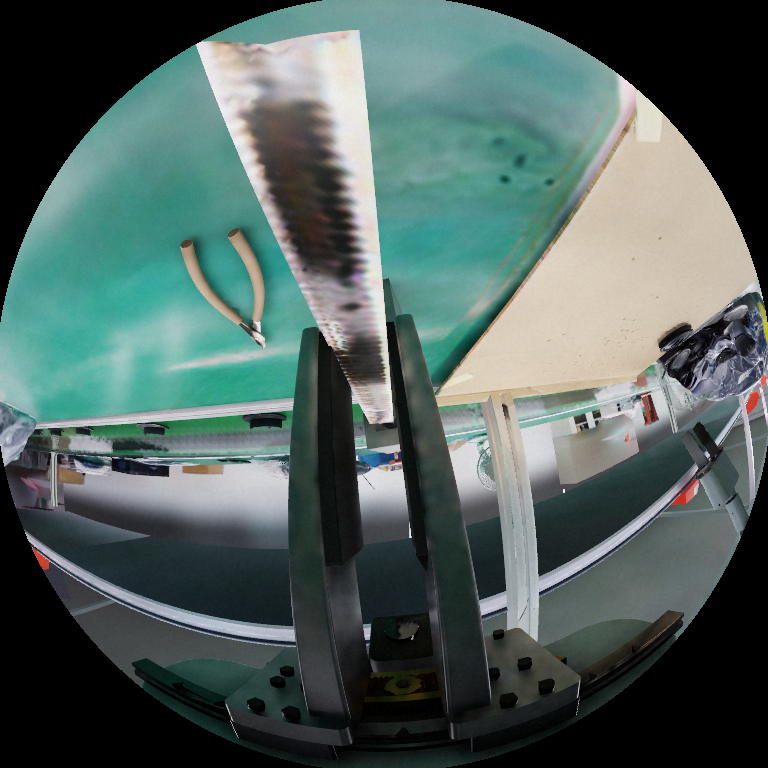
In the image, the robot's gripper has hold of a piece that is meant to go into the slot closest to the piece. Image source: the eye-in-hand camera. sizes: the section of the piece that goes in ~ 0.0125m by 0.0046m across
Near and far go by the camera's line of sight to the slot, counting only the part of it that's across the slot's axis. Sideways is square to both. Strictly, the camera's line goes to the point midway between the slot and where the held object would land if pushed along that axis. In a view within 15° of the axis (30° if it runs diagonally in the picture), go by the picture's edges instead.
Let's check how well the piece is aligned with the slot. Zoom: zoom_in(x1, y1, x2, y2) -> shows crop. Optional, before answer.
zoom_in(340, 360, 450, 470)
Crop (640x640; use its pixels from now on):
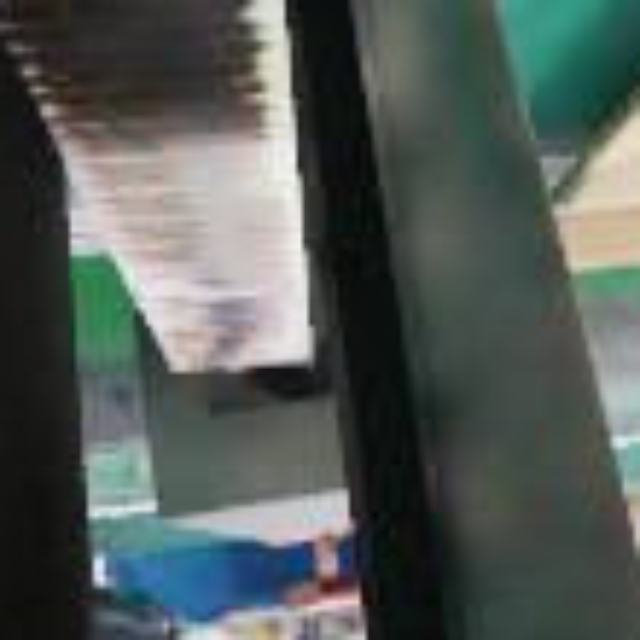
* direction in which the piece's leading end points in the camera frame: [0.05, 0.36, 0.93]
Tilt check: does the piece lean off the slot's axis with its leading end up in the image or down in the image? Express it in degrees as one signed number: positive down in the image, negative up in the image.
+10
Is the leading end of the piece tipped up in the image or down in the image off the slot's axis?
down
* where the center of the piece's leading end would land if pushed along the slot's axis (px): (248, 346)
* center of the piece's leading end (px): (240, 341)
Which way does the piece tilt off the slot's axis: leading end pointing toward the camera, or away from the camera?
away
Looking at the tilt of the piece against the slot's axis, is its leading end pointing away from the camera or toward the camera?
away
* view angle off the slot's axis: 17°
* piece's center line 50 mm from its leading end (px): (187, 131)
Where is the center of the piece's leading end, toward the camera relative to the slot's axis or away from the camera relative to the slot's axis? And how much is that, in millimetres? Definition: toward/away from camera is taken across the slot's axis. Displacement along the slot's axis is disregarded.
away, 4 mm
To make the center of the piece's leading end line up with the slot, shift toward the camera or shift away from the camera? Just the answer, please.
toward
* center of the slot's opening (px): (277, 374)
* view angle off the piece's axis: 14°
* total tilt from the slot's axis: 13°
